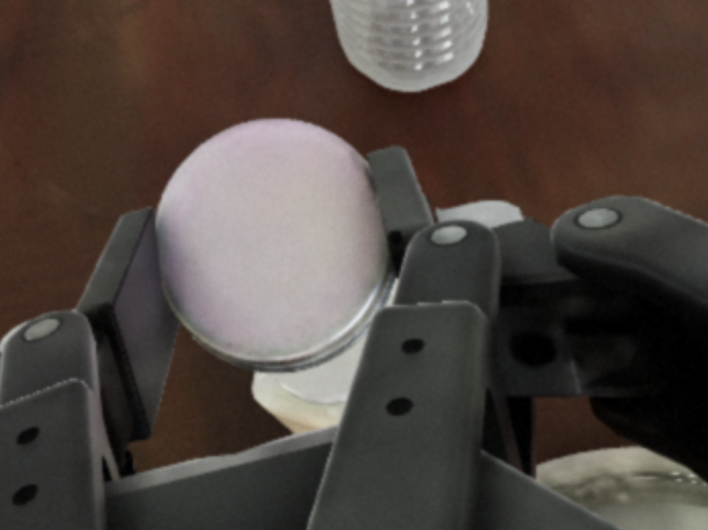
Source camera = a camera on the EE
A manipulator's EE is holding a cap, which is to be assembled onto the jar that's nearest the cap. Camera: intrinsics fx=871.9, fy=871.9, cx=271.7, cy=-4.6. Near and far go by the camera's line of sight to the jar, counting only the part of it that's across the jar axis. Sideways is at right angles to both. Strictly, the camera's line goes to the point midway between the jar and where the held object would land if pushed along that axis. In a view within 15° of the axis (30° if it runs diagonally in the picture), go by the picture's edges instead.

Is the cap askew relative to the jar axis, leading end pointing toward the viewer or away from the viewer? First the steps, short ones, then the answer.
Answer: Leading end at [278, 245]
10 mm back along its center line: [269, 232]
If it were straight, that would be at [267, 226]
The difference has a component of 6.1 px toward the viewer
At about 5.35 px/mm, that's 6.1 / 5.35 = 1.1 mm
Its rear end leans asin(1.1 / 10) = 6° that way, so its leading end points away from the viewer
=> away

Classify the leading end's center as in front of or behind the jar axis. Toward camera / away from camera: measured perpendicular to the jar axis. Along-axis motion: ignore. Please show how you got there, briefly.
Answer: Leading end at [278, 245], jar at [322, 317]
Gap along the axis ≈ 78.3 mm
Pushed straight on, it lands at [335, 344]
Its miss has a component of 30.3 px toward the viewer
Scale that way ≈ 3.92 px/mm
Offset = 30.3 / 3.92 = 7.7 mm
=> in front

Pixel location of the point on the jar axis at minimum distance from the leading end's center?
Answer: [261, 210]
